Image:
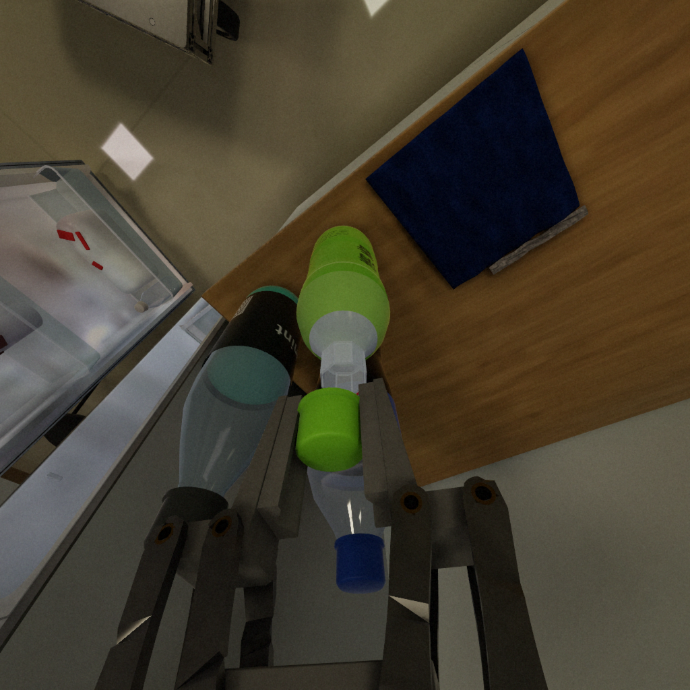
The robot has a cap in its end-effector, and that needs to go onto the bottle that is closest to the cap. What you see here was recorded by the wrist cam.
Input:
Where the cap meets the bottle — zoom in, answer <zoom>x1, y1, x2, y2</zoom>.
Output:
<zoom>250, 330, 420, 500</zoom>
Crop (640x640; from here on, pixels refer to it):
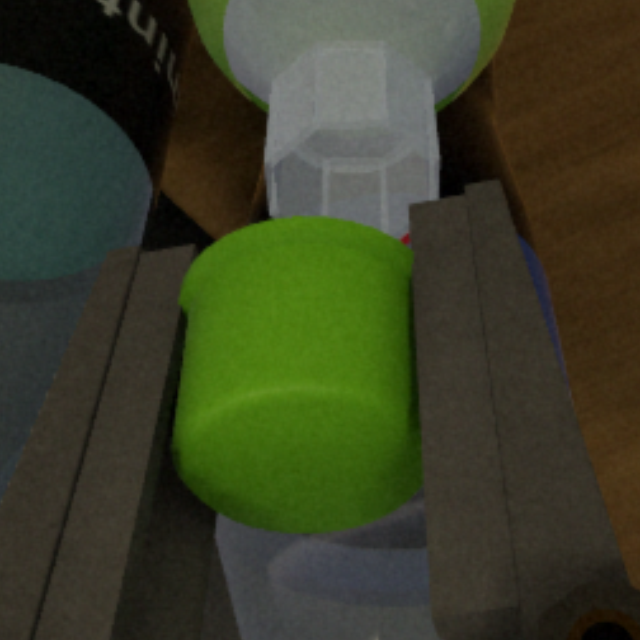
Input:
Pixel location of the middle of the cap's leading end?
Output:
(308, 306)
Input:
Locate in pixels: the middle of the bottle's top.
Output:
(352, 187)
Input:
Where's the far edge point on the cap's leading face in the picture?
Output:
(308, 384)
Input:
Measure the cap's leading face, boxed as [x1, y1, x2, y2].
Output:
[179, 216, 436, 384]
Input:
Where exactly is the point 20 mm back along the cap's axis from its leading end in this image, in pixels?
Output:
(306, 448)
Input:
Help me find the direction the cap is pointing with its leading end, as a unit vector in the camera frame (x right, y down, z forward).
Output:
[-0.02, -0.60, 0.80]
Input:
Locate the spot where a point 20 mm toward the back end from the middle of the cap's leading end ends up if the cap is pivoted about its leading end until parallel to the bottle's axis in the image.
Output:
(303, 444)
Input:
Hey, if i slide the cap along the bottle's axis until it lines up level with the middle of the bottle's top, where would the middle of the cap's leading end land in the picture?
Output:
(313, 188)
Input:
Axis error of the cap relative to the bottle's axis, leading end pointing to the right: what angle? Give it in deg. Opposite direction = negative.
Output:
-1
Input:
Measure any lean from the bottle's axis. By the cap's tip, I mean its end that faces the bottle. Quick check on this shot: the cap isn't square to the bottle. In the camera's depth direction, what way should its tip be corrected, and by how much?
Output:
Away from the camera, 2°
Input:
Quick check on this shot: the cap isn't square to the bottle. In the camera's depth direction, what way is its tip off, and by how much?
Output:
Toward the camera, 2°
